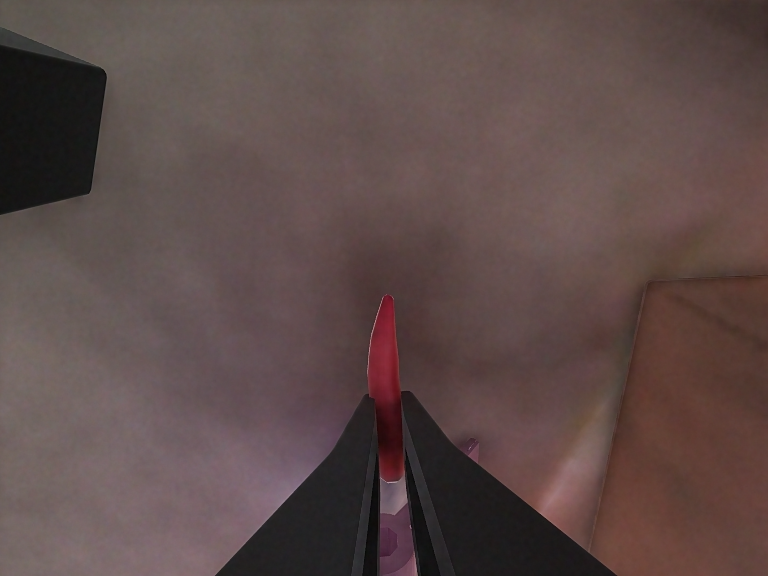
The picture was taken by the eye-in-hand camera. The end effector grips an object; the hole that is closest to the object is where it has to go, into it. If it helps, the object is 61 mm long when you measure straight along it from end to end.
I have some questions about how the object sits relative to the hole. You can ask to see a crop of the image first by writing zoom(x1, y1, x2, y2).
zoom(280, 336, 520, 576)
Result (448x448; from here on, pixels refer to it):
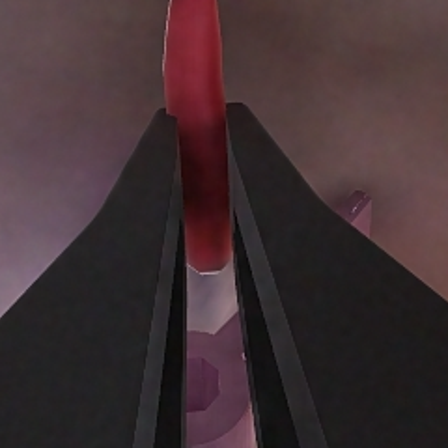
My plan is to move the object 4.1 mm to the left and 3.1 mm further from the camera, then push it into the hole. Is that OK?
No. Swing the object's rear end 2 degrees further from the camera, pivoting on its leading end. Then make that move, and push it straight in.
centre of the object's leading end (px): (209, 265)
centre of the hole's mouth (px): (191, 384)
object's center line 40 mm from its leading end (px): (195, 58)
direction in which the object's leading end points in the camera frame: [0.05, 0.91, 0.40]
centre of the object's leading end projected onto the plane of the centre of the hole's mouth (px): (215, 399)
